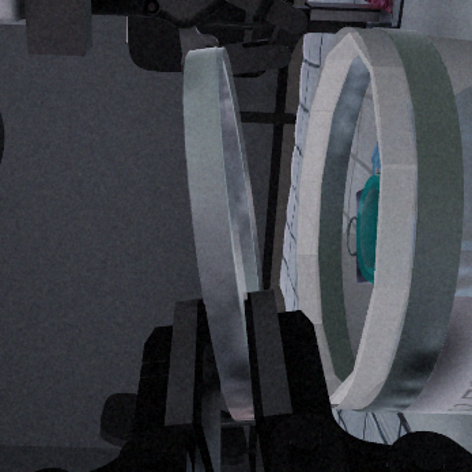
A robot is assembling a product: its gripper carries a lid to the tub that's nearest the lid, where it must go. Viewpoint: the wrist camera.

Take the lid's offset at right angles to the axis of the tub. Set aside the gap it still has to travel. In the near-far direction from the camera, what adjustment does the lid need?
Move it nearer the camera.
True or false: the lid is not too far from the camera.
False
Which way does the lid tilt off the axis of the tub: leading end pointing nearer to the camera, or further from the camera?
Nearer
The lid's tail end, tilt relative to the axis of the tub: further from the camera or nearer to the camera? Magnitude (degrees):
9° further
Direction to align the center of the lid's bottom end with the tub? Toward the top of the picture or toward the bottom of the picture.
Up
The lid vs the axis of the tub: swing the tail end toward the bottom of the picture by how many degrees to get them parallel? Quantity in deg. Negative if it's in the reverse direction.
-9
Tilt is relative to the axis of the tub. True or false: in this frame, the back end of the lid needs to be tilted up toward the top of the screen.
True
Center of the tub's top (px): (328, 217)
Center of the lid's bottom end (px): (250, 233)
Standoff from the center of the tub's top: 19.9 mm
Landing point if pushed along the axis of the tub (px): (320, 236)
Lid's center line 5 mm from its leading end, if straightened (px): (232, 233)
